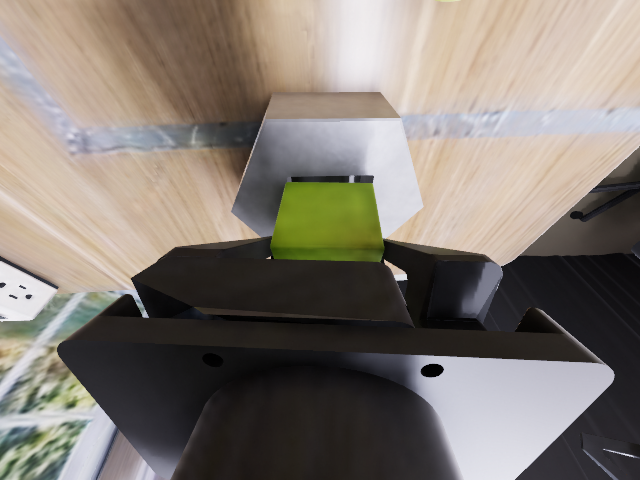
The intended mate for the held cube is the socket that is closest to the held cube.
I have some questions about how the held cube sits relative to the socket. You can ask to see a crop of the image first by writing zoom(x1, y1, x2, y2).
zoom(260, 130, 440, 310)
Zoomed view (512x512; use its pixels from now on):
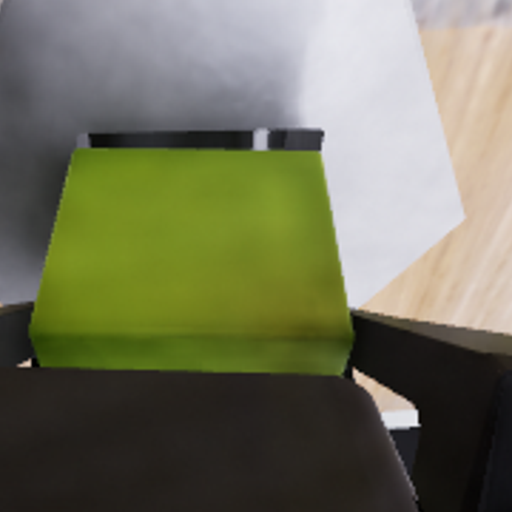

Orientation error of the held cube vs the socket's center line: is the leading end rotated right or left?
Right

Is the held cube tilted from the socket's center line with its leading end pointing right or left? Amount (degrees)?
6° right

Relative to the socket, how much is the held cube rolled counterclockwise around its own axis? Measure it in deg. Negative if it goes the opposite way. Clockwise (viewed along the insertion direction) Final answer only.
2
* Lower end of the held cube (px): [195, 237]
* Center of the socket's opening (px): [196, 227]
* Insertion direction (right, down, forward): [-0.05, -0.75, 0.66]
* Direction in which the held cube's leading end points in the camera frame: [0.05, -0.77, 0.63]
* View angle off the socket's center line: 41°
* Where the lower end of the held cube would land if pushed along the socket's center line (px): [194, 228]
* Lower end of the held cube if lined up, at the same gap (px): [197, 236]
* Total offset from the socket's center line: 0.7 mm
